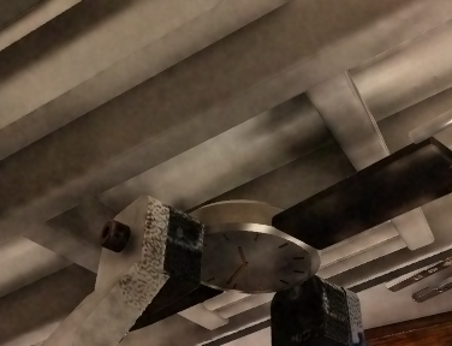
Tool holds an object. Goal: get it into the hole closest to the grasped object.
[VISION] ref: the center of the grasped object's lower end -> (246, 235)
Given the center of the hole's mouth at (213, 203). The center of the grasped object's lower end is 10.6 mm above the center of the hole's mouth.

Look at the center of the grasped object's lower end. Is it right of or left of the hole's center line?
right
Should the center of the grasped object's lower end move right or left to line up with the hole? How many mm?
left, 6 mm
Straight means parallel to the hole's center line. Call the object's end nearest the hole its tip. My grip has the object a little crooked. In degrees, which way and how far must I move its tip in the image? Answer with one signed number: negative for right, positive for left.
15°
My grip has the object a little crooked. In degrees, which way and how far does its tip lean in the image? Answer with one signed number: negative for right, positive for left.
-15°
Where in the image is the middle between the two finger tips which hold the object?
(241, 256)
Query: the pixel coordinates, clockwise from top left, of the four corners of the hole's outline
(44, 223), (305, 92), (367, 185), (149, 280)
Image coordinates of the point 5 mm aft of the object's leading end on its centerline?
(245, 253)
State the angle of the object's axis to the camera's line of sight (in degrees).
60°
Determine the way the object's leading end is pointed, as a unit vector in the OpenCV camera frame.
[0.07, -0.81, 0.58]
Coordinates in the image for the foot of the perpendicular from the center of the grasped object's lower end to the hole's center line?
(221, 239)
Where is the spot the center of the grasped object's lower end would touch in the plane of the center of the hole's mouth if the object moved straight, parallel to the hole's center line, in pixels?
(237, 198)
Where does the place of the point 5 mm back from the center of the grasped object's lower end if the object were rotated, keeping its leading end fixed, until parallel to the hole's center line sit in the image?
(251, 253)
